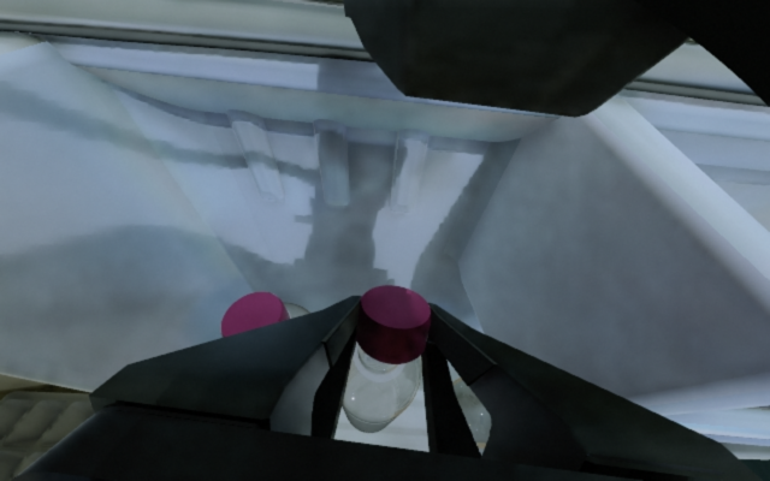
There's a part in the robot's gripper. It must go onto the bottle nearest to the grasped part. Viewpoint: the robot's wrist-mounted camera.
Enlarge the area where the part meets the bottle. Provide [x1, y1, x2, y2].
[280, 270, 430, 420]
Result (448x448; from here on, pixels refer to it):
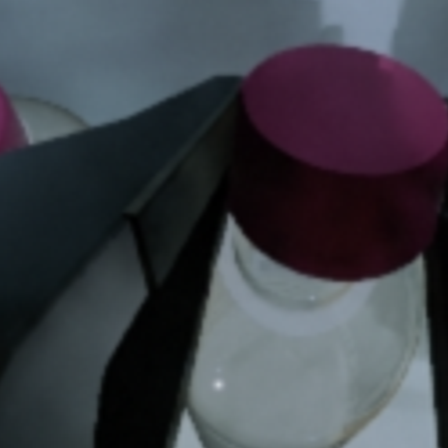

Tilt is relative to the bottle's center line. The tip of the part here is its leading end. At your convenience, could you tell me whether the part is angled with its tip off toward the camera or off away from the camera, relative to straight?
Toward

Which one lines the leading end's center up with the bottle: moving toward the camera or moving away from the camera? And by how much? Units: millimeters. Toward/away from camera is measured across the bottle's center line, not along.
away, 4.5 mm

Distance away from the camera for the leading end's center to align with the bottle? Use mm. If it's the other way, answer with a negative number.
4.5

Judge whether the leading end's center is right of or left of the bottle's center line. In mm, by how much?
right, 3.4 mm

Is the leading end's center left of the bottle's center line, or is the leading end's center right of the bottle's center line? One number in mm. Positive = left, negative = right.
-3.4
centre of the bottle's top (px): (303, 220)
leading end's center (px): (331, 192)
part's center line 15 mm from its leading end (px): (346, 106)
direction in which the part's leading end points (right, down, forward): [-0.13, 0.93, 0.34]
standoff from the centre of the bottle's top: 28.1 mm
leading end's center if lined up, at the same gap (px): (315, 156)
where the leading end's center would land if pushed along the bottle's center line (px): (315, 251)
